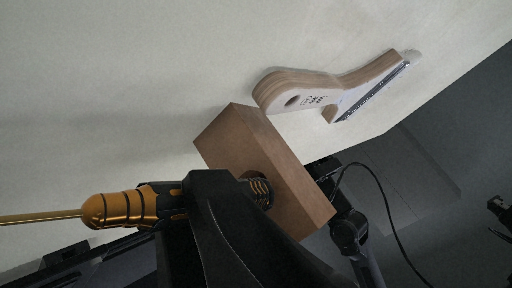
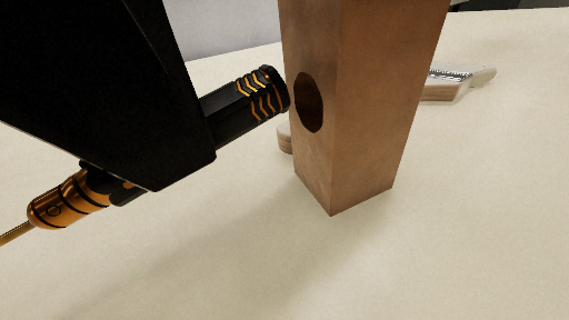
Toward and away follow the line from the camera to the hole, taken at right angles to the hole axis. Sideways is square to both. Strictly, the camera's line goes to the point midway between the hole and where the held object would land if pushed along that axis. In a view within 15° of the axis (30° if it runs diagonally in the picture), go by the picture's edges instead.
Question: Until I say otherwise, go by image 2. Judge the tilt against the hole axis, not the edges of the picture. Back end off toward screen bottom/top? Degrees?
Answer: Toward screen bottom, 13.4°

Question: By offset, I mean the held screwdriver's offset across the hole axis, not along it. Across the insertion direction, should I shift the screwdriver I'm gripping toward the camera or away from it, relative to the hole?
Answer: I should shift it toward the camera.

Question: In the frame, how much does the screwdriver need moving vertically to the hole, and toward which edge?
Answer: 8.8 mm, toward the bottom edge

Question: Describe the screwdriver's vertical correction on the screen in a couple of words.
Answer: Move it down

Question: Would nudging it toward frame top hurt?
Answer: Yes
